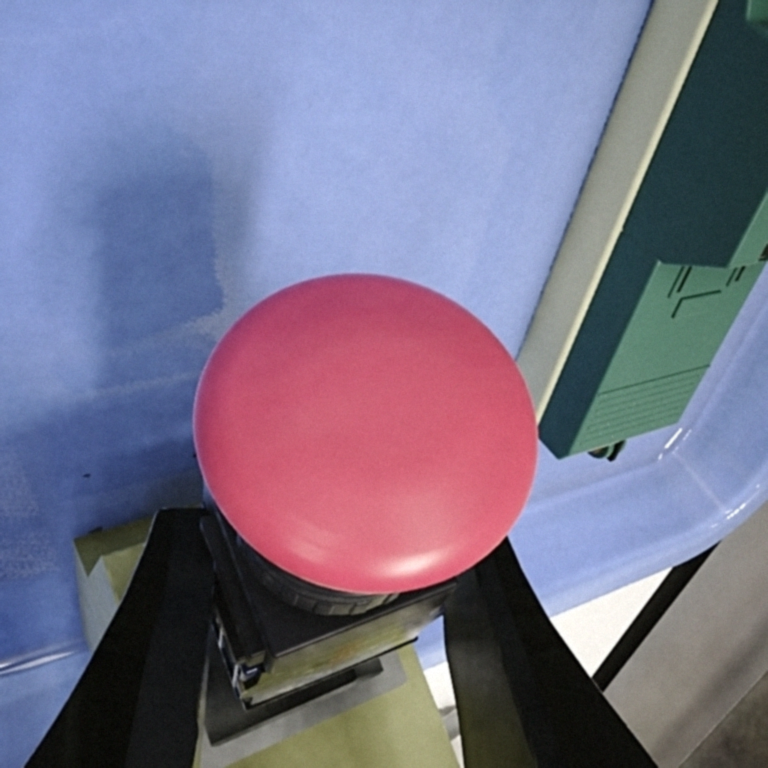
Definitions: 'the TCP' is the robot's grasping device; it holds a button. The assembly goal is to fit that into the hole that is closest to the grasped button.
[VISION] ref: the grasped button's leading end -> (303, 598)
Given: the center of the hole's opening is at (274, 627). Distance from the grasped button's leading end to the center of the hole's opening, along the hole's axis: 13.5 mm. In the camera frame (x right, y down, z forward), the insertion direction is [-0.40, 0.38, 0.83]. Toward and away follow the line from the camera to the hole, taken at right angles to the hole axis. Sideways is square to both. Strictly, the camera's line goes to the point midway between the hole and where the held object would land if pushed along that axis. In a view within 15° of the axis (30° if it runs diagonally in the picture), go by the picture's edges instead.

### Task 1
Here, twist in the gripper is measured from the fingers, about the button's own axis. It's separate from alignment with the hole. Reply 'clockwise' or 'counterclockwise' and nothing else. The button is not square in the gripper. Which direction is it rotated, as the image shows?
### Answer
counterclockwise
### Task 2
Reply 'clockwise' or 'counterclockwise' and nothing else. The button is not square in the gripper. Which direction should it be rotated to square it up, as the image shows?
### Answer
clockwise
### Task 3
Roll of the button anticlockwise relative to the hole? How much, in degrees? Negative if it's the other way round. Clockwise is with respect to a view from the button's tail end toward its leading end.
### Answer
-1.3
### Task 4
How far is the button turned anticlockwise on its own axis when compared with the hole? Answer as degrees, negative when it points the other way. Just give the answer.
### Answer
-1.3
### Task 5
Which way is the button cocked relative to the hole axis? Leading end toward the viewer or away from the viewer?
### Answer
away
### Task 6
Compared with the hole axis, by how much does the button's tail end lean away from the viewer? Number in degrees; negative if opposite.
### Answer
-8.8
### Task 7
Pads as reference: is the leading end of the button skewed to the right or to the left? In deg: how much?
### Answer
2.0 deg left
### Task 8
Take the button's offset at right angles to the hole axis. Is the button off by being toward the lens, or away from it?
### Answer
Away from the lens, 2.8 mm.
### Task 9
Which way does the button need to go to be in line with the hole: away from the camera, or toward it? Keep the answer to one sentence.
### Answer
It needs to go toward the camera.
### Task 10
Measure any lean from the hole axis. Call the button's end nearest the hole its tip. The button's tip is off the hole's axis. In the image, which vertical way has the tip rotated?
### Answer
Down
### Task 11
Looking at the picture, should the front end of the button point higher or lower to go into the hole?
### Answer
higher
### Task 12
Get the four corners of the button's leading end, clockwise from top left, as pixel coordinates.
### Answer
(191, 555), (354, 498), (416, 641), (245, 713)
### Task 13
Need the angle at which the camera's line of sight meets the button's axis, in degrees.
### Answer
16.7
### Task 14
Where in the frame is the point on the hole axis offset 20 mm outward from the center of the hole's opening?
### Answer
(308, 610)
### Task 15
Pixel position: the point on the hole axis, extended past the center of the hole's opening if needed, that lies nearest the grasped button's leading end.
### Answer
(296, 616)
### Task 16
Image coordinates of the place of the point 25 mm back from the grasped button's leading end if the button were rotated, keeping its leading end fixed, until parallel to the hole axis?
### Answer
(354, 570)
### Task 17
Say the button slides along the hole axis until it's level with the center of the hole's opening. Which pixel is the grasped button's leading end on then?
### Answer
(281, 610)
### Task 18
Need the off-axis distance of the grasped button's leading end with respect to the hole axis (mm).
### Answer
3.6
